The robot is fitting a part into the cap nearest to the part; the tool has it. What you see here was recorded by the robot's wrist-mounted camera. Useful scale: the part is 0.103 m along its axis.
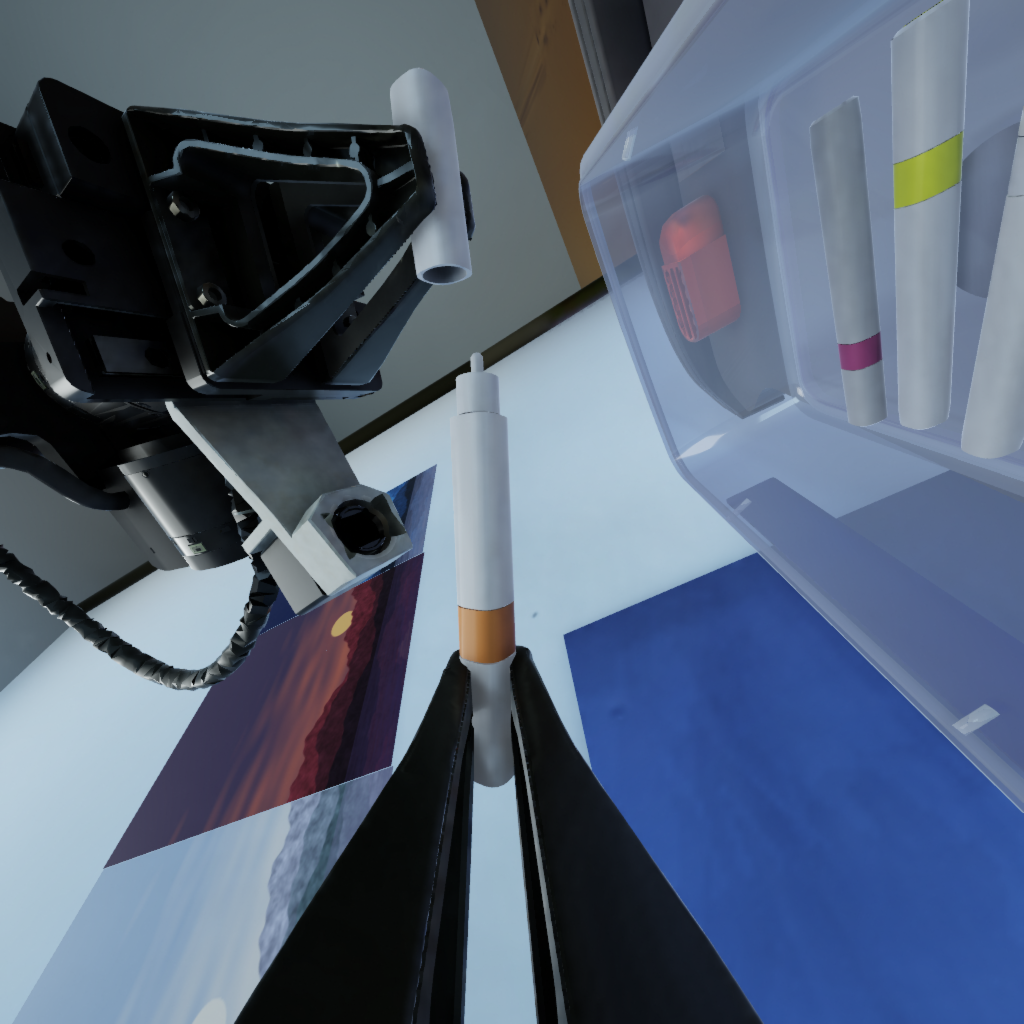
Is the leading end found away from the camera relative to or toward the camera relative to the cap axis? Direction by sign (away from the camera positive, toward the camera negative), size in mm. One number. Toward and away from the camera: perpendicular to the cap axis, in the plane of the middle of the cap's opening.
-10.3
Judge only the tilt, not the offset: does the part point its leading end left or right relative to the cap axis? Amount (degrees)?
right, 5°
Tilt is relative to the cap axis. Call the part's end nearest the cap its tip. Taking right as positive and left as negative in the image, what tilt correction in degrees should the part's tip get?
-5°
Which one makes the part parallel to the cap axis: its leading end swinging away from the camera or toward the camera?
toward
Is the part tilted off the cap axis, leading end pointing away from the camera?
yes
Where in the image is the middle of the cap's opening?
(444, 275)
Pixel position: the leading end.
(476, 352)
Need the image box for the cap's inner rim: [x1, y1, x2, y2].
[422, 265, 466, 283]
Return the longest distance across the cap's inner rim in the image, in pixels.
44 px
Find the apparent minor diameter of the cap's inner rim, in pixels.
17 px
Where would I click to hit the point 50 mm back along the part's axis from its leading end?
(484, 560)
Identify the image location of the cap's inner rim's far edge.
(446, 283)
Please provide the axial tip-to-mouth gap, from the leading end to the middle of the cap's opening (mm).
20.5 mm
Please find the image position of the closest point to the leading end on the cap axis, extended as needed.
(457, 361)
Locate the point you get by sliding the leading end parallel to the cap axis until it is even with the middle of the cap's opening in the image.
(464, 255)
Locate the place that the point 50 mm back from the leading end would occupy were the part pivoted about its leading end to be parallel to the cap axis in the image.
(501, 548)
